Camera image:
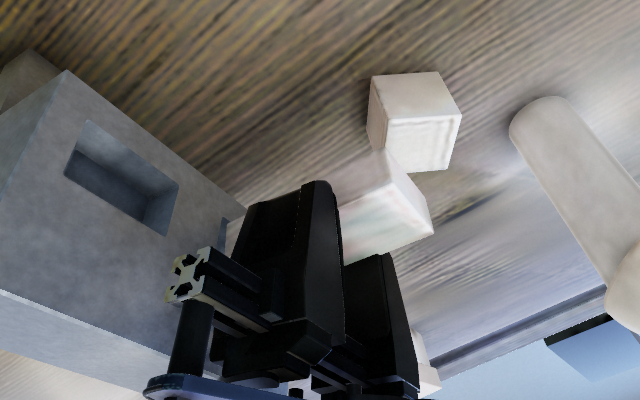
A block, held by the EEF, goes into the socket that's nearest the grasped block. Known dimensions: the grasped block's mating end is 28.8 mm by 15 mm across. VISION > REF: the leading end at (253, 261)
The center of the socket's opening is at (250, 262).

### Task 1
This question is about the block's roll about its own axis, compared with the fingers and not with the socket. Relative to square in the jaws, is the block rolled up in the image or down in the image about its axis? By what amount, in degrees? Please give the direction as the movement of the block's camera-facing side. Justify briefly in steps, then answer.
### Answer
Across its leading end, its midline runs from (252, 280) to (253, 243)
Square in the fingers, that would run from (252, 279) to (253, 243)
So it's rolled about 1° down in the image
Answer: 1° down
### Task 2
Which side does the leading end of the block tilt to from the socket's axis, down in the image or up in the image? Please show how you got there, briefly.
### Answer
Leading end at (253, 261)
50 mm back along its center line: (382, 203)
If it were straight, that would be at (385, 220)
The difference has a component of 17.4 px up in the image
At about 3.36 px/mm, that's 17.4 / 3.36 = 5.2 mm
Its tail end leans asin(5.2 / 50) = 6° that way, so its leading end points down in the image
Answer: down
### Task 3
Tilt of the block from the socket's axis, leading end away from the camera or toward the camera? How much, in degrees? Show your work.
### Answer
If it were straight, the block would be seen about 53° from end-on
It's seen about 58° from end-on
Its tail end leans 58 - 53 = 5° away from the camera, so its leading end points toward the camera
Answer: 5° toward
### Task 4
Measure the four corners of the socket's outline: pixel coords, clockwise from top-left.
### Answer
(222, 215), (281, 258), (276, 305), (212, 266)
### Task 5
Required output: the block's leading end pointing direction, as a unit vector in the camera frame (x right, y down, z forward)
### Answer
[-0.84, 0.39, 0.38]
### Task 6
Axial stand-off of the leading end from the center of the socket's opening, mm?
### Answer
1.3 mm
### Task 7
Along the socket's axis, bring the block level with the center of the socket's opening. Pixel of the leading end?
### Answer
(250, 261)
